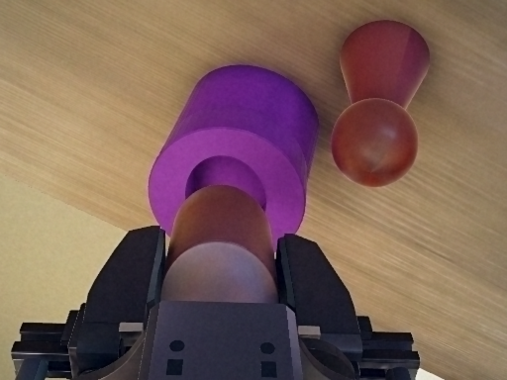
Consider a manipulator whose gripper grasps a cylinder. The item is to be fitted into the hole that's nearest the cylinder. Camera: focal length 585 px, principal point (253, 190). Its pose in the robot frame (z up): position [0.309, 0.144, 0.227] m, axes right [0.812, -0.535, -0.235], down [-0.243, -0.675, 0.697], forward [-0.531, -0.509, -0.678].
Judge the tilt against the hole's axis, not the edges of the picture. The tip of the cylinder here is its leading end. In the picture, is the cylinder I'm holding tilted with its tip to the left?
Yes
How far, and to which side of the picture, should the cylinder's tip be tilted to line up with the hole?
6° to the right
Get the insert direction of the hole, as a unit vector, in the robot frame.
[-0.25, -0.15, -0.96]
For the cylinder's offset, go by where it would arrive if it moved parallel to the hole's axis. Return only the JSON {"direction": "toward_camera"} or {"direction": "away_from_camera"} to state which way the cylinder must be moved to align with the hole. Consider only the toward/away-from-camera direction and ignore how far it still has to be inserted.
{"direction": "away_from_camera"}
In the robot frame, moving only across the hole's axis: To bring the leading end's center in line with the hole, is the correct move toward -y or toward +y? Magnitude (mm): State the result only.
7.6 mm -y
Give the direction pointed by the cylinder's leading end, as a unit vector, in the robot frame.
[-0.42, -0.18, -0.89]
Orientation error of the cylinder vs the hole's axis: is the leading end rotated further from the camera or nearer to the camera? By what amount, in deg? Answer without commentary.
9° further
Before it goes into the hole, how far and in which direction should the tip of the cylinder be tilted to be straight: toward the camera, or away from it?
9° toward the camera
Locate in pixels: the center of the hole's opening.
(225, 200)
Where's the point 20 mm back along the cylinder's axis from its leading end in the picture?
(221, 270)
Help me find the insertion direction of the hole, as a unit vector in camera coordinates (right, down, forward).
[0.11, -0.50, 0.86]
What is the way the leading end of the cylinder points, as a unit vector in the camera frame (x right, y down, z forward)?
[-0.03, -0.40, 0.92]
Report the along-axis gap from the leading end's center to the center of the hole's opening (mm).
47.3
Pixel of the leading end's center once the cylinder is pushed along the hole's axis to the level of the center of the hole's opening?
(239, 174)
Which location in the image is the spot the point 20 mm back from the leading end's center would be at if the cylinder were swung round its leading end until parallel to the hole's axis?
(212, 276)
